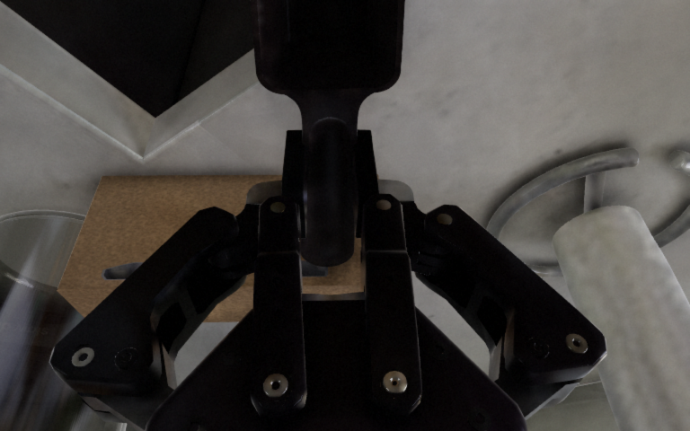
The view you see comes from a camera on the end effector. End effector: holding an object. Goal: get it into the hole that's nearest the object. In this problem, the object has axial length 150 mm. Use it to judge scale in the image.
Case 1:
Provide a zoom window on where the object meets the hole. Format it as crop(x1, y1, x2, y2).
crop(230, 130, 430, 330)
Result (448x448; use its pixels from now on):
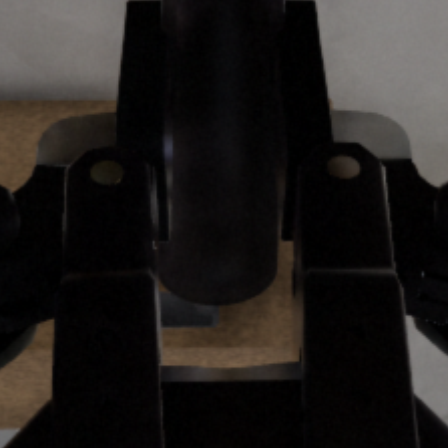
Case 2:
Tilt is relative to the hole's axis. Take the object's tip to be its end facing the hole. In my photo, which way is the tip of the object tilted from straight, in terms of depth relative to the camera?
Toward the camera
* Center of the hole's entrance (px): (148, 309)
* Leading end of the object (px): (217, 301)
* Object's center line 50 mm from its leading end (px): (214, 128)
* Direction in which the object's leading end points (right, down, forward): [-0.02, 0.71, 0.70]
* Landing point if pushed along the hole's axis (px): (217, 306)
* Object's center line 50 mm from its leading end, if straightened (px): (215, 156)
